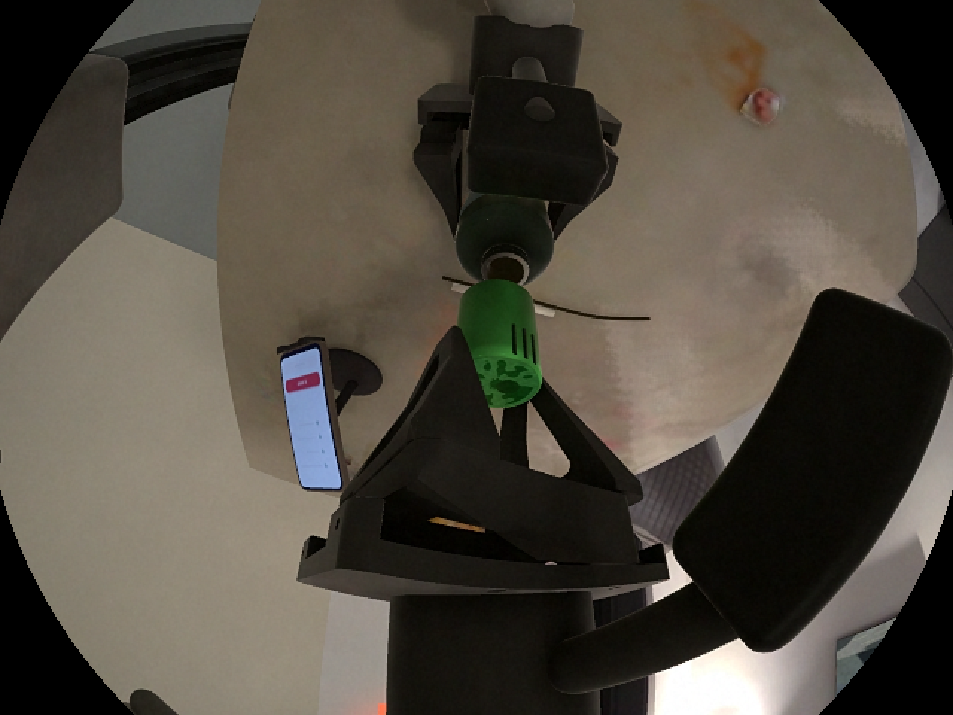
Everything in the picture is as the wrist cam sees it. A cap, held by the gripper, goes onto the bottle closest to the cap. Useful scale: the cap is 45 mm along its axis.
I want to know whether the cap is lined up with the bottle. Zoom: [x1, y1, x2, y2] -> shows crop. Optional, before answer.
[380, 210, 610, 440]
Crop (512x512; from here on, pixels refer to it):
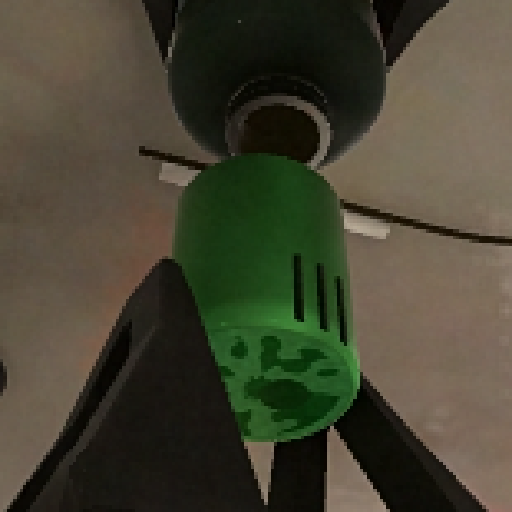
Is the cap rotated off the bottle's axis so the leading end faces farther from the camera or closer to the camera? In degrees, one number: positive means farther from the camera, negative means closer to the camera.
0
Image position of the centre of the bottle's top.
(278, 141)
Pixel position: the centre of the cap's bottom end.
(259, 221)
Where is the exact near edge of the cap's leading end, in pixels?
(258, 152)
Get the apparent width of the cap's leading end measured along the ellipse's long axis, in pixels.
167
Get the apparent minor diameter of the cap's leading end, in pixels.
127
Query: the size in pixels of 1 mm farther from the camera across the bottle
3.3
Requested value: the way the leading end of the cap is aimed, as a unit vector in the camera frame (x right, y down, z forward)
[0.05, -0.76, 0.65]
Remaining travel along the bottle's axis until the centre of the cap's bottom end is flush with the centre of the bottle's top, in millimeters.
27.6 mm
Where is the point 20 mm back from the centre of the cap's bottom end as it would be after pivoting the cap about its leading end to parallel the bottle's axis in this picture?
(257, 287)
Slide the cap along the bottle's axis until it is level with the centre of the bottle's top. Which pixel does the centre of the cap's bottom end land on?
(260, 146)
